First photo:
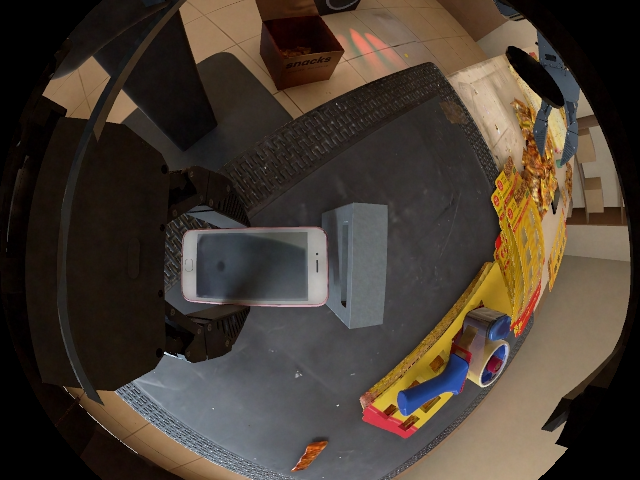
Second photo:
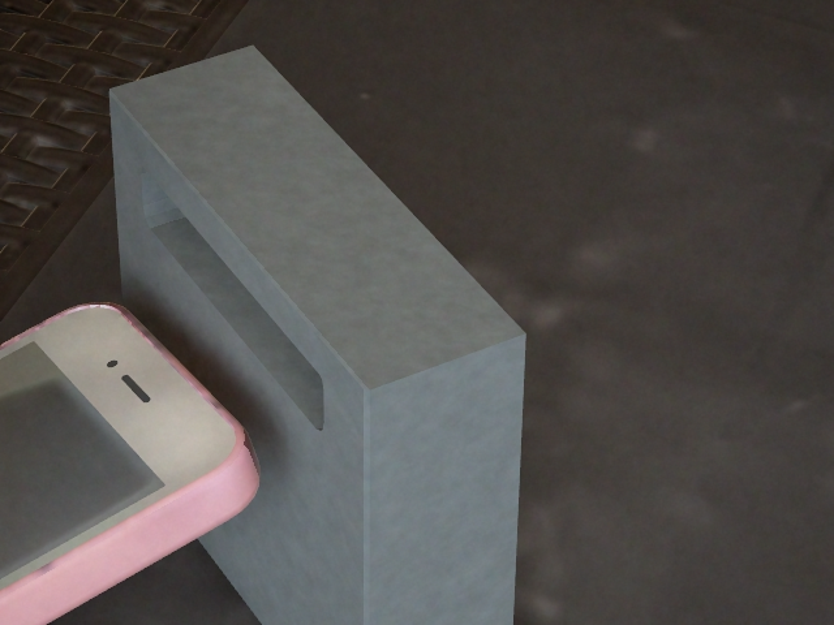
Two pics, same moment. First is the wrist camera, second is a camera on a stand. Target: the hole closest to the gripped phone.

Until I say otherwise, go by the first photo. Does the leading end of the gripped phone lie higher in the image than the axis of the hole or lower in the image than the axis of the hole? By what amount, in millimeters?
lower, 1 mm
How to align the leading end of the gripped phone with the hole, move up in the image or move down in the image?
up
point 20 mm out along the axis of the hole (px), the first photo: (321, 265)
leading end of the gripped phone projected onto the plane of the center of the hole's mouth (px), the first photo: (338, 265)
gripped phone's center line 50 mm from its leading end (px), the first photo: (271, 266)
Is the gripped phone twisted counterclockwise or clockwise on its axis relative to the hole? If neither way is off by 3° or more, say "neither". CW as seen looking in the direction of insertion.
counterclockwise
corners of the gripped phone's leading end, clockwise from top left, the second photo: (118, 295), (253, 431), (271, 477), (135, 339)
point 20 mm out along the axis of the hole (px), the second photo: (128, 330)
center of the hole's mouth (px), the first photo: (344, 264)
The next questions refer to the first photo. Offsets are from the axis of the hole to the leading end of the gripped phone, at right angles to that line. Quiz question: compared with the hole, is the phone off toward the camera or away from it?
Away from it
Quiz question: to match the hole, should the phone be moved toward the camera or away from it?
Toward it
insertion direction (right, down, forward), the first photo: [0.97, 0.01, 0.25]
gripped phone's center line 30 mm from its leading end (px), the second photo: (47, 463)
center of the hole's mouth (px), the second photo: (228, 296)
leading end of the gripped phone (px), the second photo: (192, 383)
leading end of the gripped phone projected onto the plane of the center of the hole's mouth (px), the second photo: (238, 367)
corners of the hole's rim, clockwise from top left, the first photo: (342, 221), (348, 220), (346, 308), (340, 303)
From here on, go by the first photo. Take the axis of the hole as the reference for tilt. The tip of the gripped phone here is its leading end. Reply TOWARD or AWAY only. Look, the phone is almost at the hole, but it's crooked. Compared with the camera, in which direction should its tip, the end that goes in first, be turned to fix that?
AWAY
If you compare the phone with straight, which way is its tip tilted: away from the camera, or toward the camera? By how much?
Toward the camera, 12.0 degrees
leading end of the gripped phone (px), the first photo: (328, 266)
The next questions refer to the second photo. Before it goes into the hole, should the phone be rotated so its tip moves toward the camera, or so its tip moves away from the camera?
It should be rotated so its tip moves away from the camera.
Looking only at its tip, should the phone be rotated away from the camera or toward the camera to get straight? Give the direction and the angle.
Away from the camera, 7.2°
